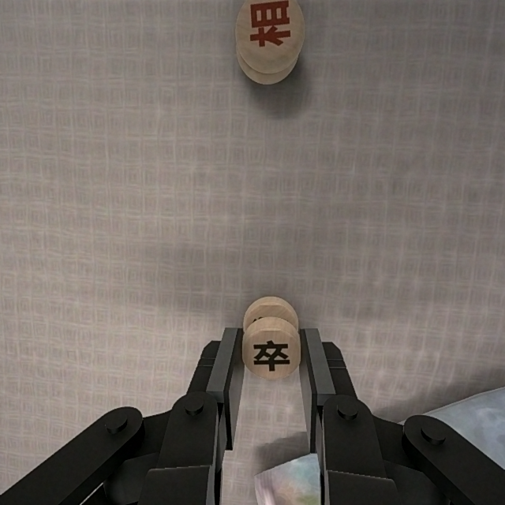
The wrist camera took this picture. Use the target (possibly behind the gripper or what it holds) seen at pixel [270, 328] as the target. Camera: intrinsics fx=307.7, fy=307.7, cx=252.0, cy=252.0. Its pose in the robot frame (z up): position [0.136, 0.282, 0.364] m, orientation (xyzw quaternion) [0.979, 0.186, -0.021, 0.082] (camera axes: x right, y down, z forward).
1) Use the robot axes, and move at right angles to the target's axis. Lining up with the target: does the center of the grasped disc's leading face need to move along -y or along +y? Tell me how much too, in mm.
3 mm +y

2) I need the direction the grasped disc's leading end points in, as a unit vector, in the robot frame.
[-0.06, 0.14, -0.99]

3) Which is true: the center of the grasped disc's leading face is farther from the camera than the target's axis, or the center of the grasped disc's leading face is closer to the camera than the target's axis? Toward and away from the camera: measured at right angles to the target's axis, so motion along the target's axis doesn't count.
farther

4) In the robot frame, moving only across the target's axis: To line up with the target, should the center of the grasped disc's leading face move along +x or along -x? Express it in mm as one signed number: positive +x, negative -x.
-2

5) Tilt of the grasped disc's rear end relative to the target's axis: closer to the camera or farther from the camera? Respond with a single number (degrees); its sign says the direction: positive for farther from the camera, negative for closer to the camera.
8

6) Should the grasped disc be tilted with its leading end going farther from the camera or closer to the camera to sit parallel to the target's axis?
farther

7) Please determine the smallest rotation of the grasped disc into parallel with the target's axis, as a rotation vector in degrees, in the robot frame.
[-8, -3, 0]

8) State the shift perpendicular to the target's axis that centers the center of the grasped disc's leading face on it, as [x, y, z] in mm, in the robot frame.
[-1.6, 2.8, 0.0]
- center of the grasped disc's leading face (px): [271, 340]
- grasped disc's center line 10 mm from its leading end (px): [271, 354]
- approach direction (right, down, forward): [0.07, -0.15, 0.99]
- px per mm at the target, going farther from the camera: 2.2
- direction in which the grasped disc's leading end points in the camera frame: [0.07, -0.30, 0.95]
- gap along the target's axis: 4 mm
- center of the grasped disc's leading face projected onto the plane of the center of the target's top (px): [271, 335]
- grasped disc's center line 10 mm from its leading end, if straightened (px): [271, 351]
